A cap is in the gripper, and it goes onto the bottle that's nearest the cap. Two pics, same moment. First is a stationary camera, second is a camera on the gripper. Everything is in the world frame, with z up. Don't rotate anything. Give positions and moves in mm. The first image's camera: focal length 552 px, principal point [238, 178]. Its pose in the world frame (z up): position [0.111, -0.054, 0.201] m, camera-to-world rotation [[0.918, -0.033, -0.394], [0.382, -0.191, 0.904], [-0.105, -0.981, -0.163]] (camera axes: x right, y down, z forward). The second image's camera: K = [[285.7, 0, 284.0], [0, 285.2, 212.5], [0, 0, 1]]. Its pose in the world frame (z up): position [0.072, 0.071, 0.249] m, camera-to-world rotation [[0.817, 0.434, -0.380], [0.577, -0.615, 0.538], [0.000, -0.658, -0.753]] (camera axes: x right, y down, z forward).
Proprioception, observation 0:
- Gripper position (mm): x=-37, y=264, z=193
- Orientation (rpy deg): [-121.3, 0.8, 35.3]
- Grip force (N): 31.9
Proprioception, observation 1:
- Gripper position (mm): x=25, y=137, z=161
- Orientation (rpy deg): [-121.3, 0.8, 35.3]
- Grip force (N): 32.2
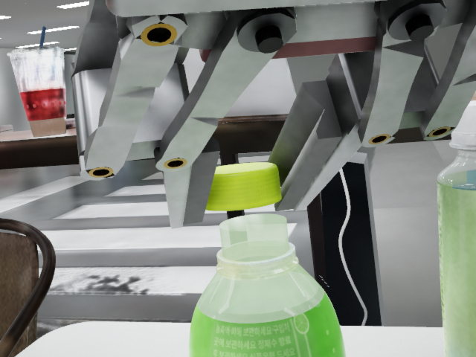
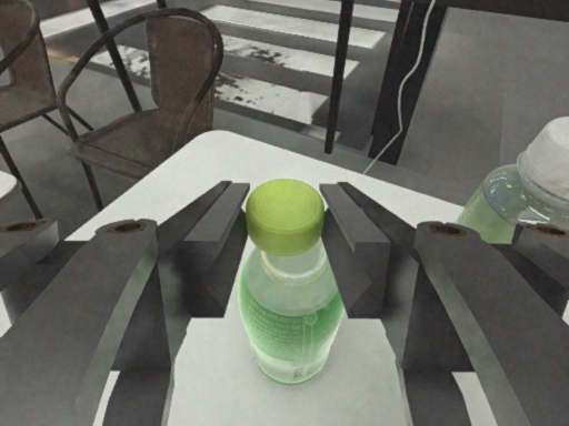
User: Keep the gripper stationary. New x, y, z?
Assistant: x=25, y=137, z=161

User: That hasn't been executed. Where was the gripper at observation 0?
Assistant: x=-37, y=264, z=193

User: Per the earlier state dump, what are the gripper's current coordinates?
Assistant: x=25, y=137, z=161
